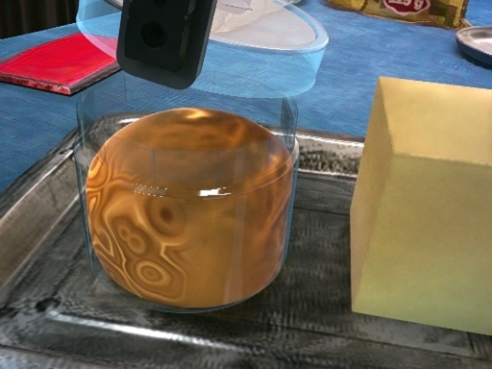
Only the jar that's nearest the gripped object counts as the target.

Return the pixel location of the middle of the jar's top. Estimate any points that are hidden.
[188, 103]
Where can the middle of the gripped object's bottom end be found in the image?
[201, 41]
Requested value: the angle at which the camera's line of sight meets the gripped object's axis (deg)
72.1°
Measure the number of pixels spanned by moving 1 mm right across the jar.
2.8
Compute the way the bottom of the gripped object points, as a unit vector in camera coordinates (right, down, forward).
[-0.27, 0.81, 0.52]
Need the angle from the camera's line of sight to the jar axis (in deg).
67.3°
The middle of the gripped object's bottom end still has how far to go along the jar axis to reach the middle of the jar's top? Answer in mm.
21 mm
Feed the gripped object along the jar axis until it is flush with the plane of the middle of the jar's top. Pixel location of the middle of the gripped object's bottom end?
[200, 99]
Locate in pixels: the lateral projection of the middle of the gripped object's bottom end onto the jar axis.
[189, 44]
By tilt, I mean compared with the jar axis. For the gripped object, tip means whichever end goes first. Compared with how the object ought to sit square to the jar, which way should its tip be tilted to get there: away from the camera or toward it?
Toward it
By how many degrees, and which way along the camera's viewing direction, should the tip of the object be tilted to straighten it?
2.2° toward the camera
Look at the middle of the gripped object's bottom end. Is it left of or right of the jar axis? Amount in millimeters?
Right, 4 mm
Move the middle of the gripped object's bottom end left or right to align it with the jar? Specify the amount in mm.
Left, 4 mm
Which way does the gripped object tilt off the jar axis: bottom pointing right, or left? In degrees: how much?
Left, 11.8°
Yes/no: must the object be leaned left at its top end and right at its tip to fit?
yes
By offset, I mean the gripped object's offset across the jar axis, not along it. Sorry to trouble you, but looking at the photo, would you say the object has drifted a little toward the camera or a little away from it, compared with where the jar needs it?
away
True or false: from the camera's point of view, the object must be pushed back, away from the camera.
False
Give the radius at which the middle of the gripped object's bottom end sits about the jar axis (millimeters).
6 mm
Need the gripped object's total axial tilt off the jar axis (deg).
12.0°
